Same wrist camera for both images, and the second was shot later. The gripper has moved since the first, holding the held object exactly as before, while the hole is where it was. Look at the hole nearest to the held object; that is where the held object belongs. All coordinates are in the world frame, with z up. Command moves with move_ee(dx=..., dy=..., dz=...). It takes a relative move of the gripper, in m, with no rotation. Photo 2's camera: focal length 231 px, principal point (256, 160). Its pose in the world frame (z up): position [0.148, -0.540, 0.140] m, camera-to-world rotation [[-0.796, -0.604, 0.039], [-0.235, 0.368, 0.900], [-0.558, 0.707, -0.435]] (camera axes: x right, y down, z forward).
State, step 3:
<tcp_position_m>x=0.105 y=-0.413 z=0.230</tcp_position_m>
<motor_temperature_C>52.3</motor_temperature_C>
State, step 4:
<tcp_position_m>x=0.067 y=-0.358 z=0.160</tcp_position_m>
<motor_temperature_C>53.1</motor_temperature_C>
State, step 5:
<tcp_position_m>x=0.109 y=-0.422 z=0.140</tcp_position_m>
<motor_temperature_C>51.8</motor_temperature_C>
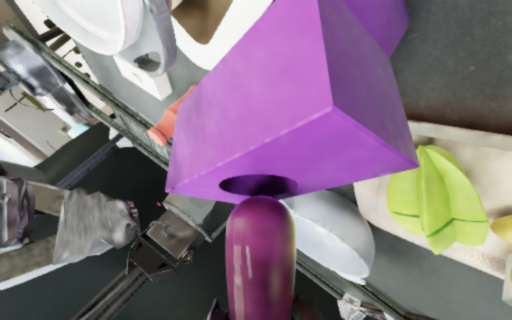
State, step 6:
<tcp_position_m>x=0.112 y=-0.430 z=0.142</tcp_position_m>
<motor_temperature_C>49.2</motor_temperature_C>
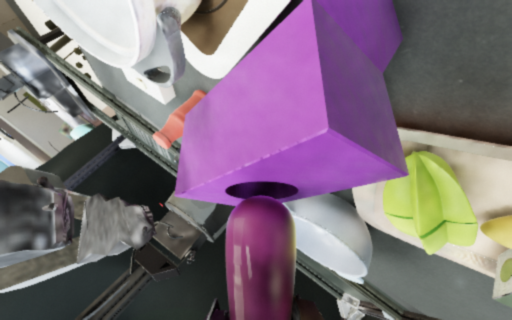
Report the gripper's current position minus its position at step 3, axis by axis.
x=0.007 y=-0.017 z=-0.088
